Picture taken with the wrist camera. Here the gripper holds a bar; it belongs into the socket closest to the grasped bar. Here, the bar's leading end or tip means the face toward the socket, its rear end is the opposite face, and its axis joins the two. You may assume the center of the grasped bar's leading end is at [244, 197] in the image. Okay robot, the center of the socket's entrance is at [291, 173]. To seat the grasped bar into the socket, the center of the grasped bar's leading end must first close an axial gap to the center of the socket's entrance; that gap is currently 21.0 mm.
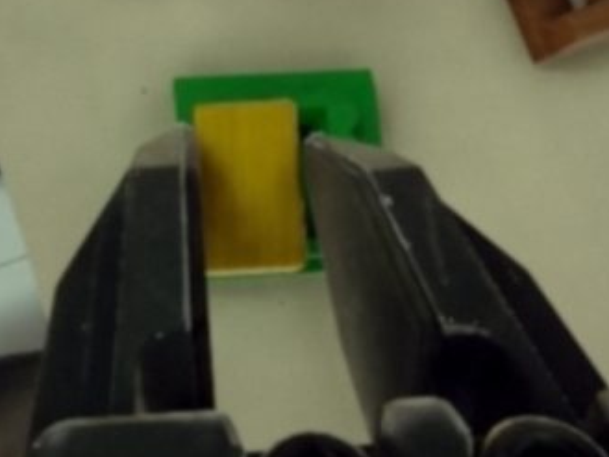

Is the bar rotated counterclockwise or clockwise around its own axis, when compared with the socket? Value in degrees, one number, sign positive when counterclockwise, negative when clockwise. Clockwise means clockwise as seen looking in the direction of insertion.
-1
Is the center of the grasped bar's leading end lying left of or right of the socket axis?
Left
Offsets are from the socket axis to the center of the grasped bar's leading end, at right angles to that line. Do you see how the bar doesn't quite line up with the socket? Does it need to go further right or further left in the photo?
It needs to go further right.
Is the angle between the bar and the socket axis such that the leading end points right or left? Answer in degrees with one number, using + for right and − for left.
5
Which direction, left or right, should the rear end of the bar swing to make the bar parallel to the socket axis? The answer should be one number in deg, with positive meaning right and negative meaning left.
5
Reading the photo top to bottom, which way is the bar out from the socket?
Toward the bottom
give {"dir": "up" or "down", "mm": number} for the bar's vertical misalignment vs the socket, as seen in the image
{"dir": "down", "mm": 8.1}
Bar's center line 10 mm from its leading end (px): [247, 188]
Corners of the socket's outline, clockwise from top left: [243, 109], [327, 105], [340, 237], [254, 243]
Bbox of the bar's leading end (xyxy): [193, 121, 296, 276]
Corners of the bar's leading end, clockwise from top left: [193, 126], [285, 121], [296, 271], [201, 276]
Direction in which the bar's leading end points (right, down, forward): [0.01, 0.17, 0.99]
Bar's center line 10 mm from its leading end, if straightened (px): [252, 189]
